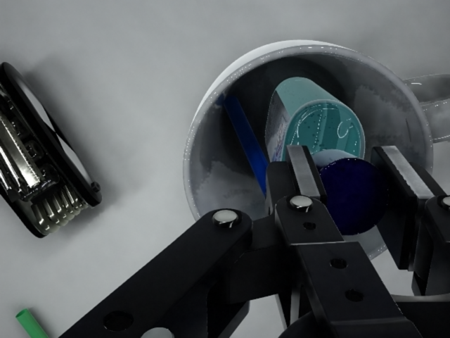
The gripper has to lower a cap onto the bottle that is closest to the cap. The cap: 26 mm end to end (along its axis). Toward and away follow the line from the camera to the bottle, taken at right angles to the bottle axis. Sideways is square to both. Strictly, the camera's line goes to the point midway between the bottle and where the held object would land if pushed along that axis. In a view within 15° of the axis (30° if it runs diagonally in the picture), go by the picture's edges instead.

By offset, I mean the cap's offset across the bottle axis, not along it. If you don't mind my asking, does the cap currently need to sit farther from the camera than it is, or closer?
farther

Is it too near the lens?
Yes

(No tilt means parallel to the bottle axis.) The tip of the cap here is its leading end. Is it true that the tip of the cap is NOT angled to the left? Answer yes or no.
no

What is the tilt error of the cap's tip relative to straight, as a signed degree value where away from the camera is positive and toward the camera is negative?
+7°
